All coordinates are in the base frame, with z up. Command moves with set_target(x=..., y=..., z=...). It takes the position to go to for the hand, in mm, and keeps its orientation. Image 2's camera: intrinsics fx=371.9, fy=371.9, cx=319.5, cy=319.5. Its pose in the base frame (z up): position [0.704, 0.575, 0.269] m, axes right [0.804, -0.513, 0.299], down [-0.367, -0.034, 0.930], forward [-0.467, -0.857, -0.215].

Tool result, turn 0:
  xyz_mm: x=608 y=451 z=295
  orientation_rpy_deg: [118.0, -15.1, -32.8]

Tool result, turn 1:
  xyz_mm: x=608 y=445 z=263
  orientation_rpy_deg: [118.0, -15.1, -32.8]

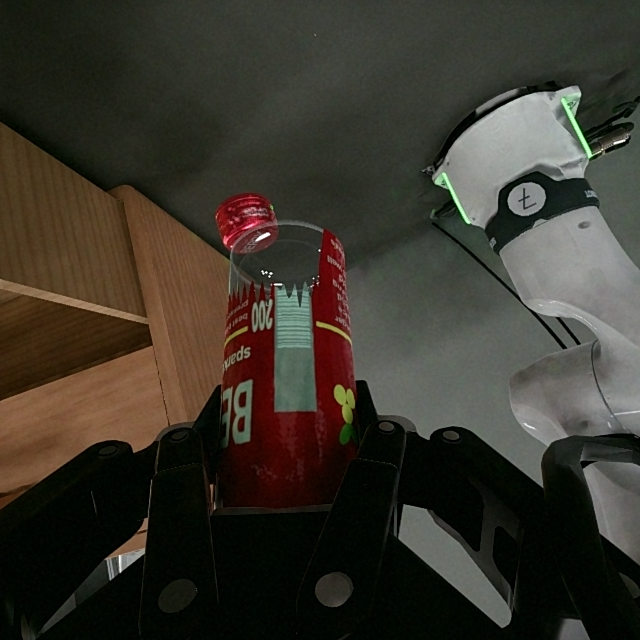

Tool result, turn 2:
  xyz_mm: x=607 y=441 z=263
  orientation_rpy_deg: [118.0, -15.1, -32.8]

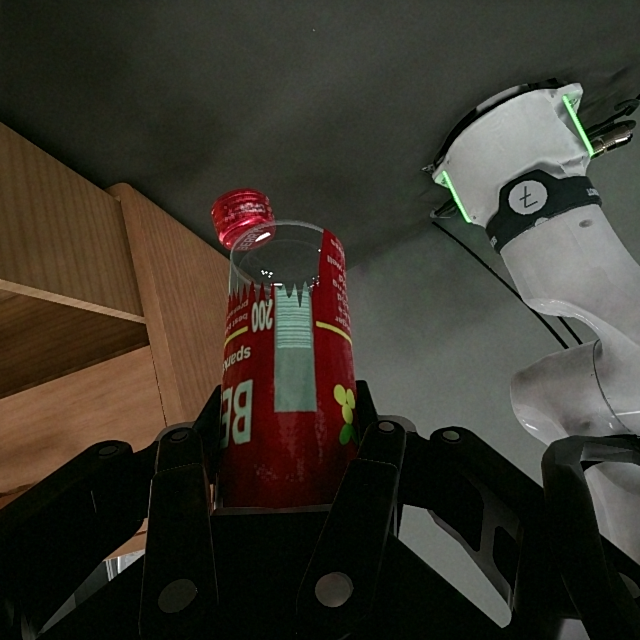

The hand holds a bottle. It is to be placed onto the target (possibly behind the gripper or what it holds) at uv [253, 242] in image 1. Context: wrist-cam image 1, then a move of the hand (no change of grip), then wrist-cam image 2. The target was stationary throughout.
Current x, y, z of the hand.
x=607 y=441 z=263

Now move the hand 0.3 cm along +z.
set_target(x=607, y=441, z=266)

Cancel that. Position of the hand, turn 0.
x=608 y=451 z=295
